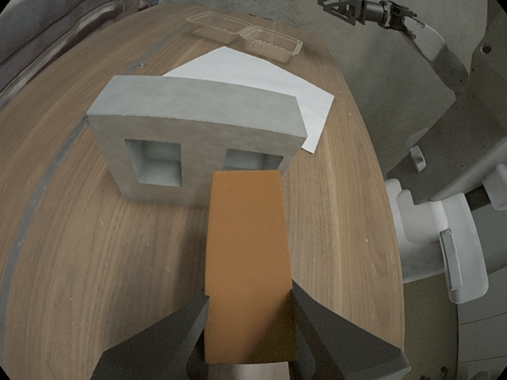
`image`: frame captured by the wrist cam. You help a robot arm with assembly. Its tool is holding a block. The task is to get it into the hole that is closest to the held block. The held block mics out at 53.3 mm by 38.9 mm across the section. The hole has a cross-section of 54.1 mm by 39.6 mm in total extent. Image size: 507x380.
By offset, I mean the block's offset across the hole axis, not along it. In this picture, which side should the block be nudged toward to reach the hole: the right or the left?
It should be nudged toward the right.
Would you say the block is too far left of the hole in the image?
Yes
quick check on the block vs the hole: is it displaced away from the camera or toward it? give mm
toward the camera, 9.0 mm
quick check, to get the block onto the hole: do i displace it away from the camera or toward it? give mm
away from the camera, 9.0 mm
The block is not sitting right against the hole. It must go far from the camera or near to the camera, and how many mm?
Far from the camera, by 9.0 mm.
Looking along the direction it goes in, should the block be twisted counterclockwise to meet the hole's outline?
No.
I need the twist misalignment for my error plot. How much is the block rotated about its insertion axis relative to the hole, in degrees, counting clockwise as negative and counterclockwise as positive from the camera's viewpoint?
14°
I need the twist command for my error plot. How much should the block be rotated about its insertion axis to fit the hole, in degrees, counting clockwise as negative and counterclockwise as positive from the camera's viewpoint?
-14°
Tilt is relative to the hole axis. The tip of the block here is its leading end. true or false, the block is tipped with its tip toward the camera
false
